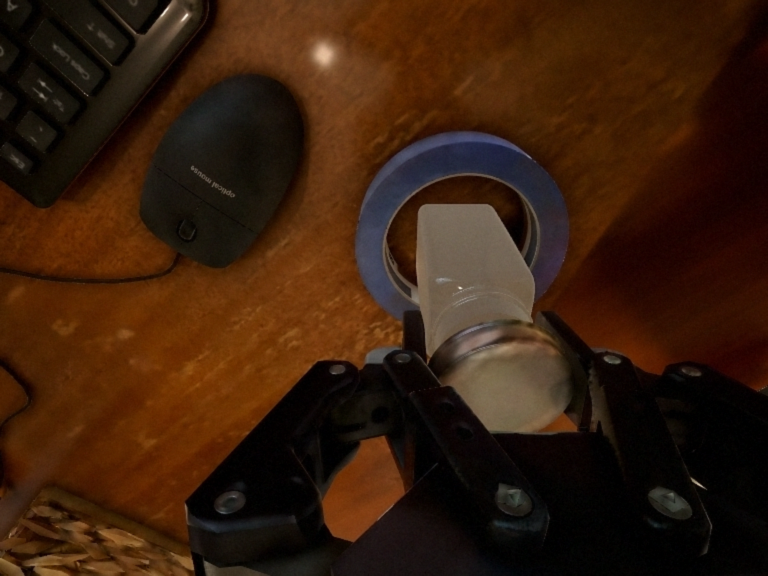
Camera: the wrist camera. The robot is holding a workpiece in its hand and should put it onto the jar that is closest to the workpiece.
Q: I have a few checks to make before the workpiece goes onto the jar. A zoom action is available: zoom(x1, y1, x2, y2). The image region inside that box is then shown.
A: zoom(370, 220, 590, 440)
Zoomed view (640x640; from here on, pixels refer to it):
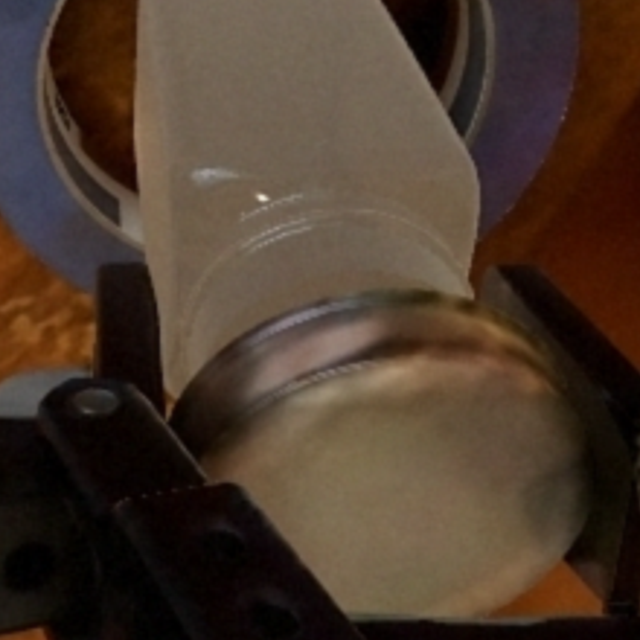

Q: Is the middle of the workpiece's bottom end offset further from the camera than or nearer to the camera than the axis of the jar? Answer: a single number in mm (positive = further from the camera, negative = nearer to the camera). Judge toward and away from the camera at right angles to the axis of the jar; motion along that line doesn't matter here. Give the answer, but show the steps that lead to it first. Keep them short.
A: Leading end at (361, 444), jar at (342, 392)
Gap along the axis ≈ 15.6 mm
Pushed straight on, it lands at (336, 358)
Its miss has a component of 34.0 px nearer to the camera
Scale that way ≈ 6.29 px/mm
Offset = 34.0 / 6.29 = 5.4 mm
Final answer: -5.4

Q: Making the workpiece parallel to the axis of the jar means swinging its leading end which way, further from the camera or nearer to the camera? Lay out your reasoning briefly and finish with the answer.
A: If it were straight, the workpiece would be seen about 43° from end-on
It's seen about 47° from end-on
Its back end leans 47 - 43 = 4° further from the camera, so its leading end points nearer to the camera
Final answer: Further

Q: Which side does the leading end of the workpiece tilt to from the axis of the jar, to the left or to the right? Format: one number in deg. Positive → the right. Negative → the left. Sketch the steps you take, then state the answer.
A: Leading end at (361, 444)
10 mm back along its center line: (383, 512)
If it were straight, that would be at (380, 508)
The difference has a component of 1.3 px to the right
At about 9.68 px/mm, that's 1.3 / 9.68 = 0.1 mm
Its back end leans asin(0.1 / 10) = 1° that way, so its leading end points to the left
Final answer: -1
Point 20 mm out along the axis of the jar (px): (375, 507)
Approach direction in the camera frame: [0.02, -0.51, 0.86]
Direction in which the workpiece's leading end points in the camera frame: [-0.01, -0.56, 0.83]
